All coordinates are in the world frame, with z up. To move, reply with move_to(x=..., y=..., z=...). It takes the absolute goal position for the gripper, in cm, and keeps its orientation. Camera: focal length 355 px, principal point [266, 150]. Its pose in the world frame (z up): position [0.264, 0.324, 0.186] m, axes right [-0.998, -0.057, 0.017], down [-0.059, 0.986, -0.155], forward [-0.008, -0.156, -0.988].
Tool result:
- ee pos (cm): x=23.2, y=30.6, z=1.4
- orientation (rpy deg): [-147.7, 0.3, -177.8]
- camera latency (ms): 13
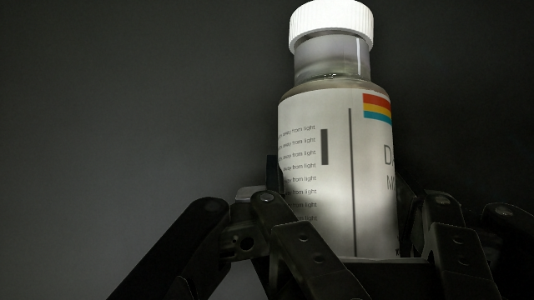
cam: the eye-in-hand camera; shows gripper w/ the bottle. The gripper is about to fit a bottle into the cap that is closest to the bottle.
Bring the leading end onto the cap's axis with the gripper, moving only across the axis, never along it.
move_to(x=23.2, y=30.6, z=1.2)
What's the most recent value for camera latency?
13 ms
